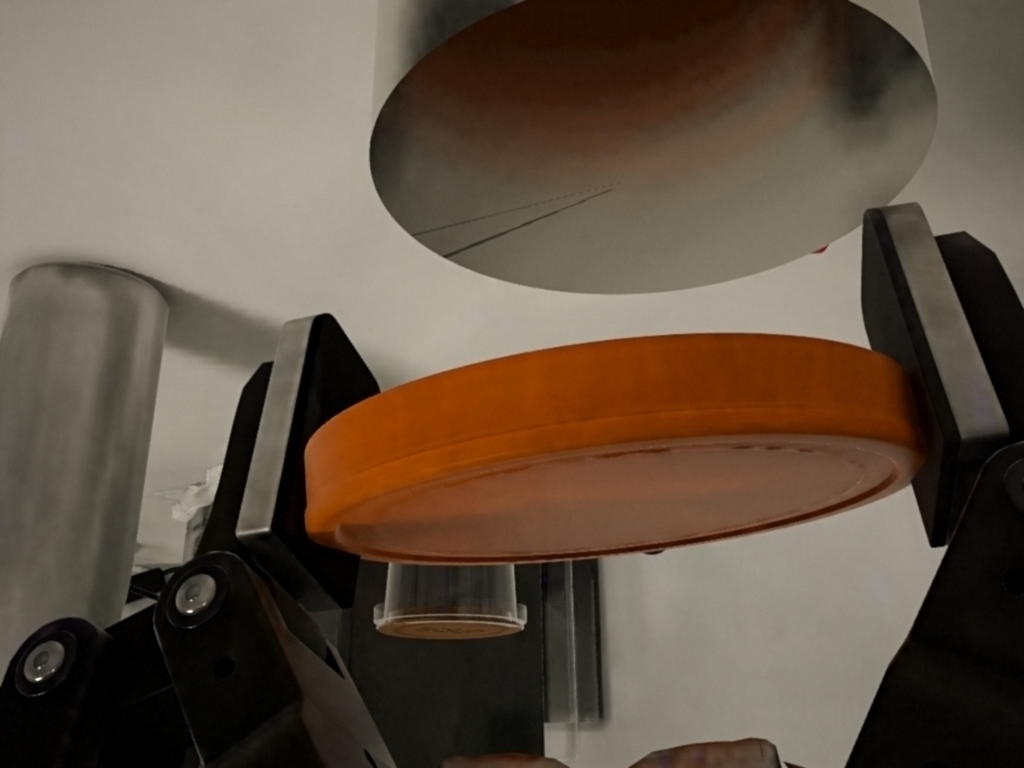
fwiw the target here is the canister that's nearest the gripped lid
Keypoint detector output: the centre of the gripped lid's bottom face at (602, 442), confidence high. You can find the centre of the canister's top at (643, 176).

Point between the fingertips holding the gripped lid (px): (588, 266)
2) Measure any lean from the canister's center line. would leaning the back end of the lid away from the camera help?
no
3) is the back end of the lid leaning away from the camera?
yes
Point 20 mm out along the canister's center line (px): (651, 313)
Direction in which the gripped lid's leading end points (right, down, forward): [-0.09, -0.94, 0.32]
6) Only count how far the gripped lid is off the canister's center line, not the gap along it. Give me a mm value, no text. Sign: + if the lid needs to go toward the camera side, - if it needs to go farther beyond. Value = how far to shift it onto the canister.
9
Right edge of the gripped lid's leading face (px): (900, 405)
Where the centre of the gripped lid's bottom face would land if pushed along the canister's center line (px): (593, 215)
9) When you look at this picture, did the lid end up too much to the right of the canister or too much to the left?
left
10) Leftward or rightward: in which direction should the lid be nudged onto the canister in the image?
Rightward
